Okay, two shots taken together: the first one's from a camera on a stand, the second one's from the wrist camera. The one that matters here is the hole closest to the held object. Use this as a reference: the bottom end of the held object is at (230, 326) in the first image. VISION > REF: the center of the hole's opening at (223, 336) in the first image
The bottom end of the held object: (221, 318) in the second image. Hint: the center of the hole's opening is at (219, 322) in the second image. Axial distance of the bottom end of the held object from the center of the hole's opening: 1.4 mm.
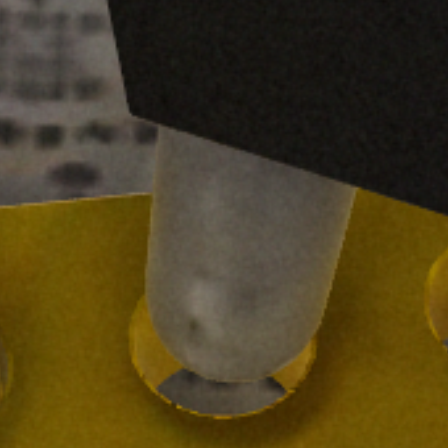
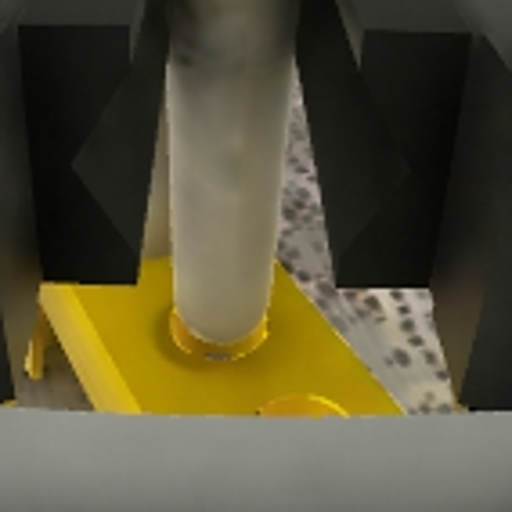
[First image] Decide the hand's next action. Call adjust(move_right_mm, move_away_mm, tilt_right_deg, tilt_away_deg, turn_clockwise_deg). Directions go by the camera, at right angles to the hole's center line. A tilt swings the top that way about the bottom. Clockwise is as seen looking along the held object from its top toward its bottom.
adjust(-0.6, -0.2, -4, 1, 0)
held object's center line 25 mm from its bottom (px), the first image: (257, 166)
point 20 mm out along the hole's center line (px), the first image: (227, 208)
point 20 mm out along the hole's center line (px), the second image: (221, 234)
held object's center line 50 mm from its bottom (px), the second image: (230, 74)
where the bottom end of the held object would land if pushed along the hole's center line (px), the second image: (221, 324)
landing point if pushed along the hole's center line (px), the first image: (229, 334)

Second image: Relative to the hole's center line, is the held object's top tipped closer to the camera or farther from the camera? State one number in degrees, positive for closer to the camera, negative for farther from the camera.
4.1
